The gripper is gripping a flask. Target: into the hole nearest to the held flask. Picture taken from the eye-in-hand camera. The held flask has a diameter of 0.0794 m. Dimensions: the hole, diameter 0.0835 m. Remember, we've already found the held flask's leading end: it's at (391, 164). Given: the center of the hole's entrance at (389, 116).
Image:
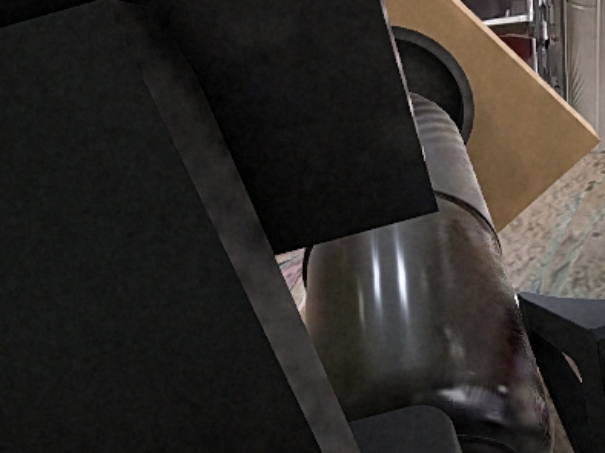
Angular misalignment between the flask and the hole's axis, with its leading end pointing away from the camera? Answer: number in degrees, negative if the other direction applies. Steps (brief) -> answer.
Leading end at (391, 164)
50 mm back along its center line: (397, 214)
If it were straight, that would be at (390, 220)
The difference has a component of 6.0 px nearer to the camera
At about 1.77 px/mm, that's 6.0 / 1.77 = 3.4 mm
Its tail end leans asin(3.4 / 50) = 4° that way, so its leading end points further from the camera
Final answer: 4
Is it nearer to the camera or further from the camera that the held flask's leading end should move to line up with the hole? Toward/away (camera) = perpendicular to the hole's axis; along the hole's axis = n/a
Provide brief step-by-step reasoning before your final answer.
Leading end at (391, 164), hole at (389, 116)
Gap along the axis ≈ 29.8 mm
Pushed straight in, it lands at (391, 137)
Its miss has a component of 20.8 px further from the camera
Scale that way ≈ 1.64 px/mm
Offset = 20.8 / 1.64 = 12.7 mm
Final answer: Nearer
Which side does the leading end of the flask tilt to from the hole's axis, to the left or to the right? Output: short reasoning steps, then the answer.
Leading end at (391, 164)
50 mm back along its center line: (397, 214)
If it were straight, that would be at (390, 220)
The difference has a component of 6.7 px to the right
At about 2.21 px/mm, that's 6.7 / 2.21 = 3.0 mm
Its tail end leans asin(3.0 / 50) = 3° that way, so its leading end points to the left
Final answer: Left
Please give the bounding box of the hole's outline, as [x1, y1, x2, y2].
[313, 37, 463, 180]
